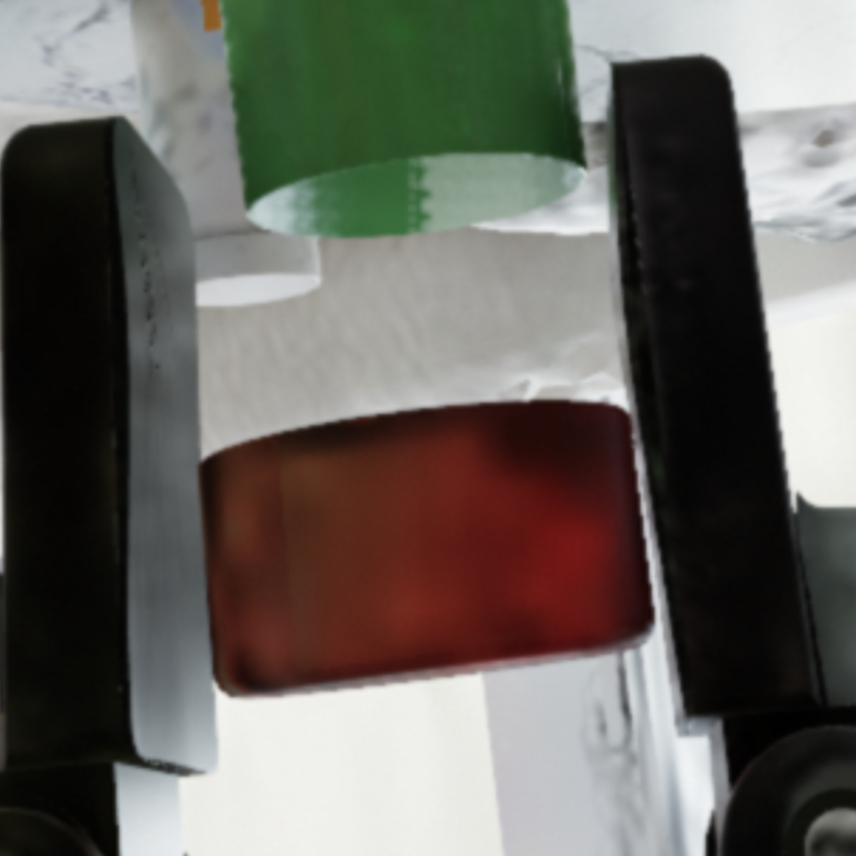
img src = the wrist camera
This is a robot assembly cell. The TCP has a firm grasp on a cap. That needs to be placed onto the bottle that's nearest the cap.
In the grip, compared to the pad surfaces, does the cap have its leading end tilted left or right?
left
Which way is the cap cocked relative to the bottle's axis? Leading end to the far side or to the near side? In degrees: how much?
2 degrees to the far side
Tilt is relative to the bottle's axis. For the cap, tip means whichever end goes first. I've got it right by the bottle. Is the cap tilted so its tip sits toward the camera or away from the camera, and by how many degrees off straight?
Tip away from the camera, 2°
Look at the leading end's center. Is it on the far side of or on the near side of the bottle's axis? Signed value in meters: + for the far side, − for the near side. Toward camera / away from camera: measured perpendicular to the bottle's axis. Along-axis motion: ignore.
-0.009
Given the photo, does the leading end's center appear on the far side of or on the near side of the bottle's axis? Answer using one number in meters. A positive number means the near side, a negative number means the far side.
0.009
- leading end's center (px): (414, 441)
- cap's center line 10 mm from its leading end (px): (436, 620)
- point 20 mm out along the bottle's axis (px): (455, 521)
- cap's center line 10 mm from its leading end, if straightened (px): (435, 620)
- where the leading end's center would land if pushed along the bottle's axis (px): (383, 168)
